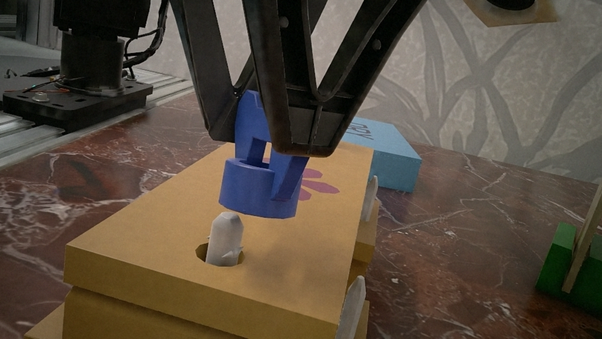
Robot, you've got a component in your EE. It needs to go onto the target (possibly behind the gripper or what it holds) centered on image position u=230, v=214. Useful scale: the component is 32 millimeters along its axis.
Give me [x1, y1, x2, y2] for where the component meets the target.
[180, 120, 330, 270]
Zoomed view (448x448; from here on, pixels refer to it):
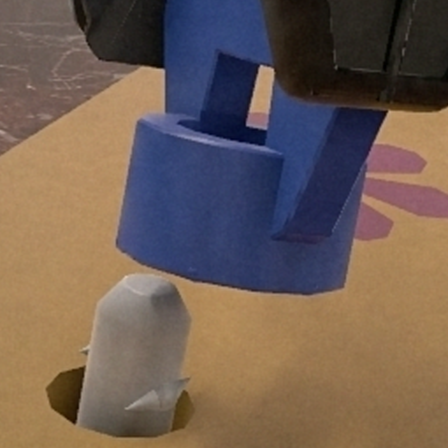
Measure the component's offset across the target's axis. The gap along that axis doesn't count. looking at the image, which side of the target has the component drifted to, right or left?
right
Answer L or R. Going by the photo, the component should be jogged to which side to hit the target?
L
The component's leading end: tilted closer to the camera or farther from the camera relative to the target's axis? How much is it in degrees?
11 degrees closer
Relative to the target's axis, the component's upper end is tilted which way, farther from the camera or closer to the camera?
farther
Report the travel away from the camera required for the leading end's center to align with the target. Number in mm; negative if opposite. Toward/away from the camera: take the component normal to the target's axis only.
5.8
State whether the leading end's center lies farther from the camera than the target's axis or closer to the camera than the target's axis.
closer
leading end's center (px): (231, 266)
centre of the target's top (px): (150, 283)
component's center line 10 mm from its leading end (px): (250, 160)
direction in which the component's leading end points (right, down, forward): [-0.19, 0.98, 0.10]
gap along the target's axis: 5.6 mm
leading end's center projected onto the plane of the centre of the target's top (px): (220, 321)
